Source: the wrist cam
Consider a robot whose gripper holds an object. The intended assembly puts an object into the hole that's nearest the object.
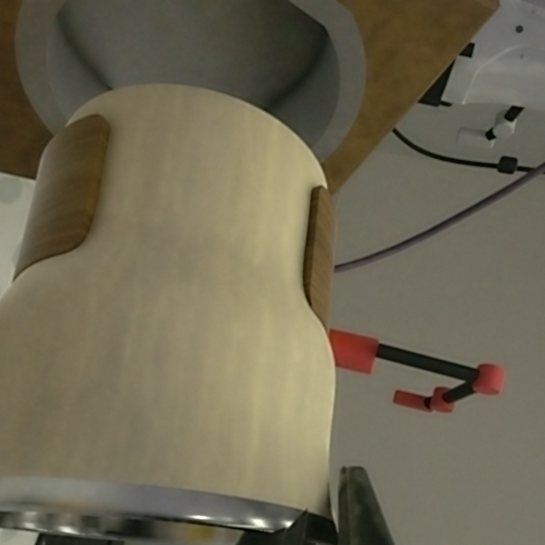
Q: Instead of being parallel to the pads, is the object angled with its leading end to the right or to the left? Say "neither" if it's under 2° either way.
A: Right
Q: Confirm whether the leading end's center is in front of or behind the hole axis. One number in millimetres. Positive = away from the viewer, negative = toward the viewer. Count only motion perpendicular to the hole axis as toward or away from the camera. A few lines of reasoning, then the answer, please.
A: Leading end at [198, 187], hole at [199, 96]
Gap along the axis ≈ 23.1 mm
Pushed straight in, it lands at [196, 111]
Its miss has a component of 15.1 px away from the viewer
Scale that way ≈ 3.06 px/mm
Offset = 15.1 / 3.06 = 4.9 mm
Answer: 4.9
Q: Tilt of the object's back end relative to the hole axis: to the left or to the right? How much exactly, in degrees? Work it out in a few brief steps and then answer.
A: Leading end at [198, 187]
50 mm back along its center line: [169, 377]
If it were straight, that would be at [203, 379]
The difference has a component of 33.4 px to the left
At about 4.62 px/mm, that's 33.4 / 4.62 = 7.2 mm
Its back end leans asin(7.2 / 50) = 8° that way, so its leading end points to the right
Answer: Left, 8°
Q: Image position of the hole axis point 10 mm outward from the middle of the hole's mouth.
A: [200, 129]
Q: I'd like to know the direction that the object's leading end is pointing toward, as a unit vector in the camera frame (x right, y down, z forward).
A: [0.07, -0.95, 0.31]
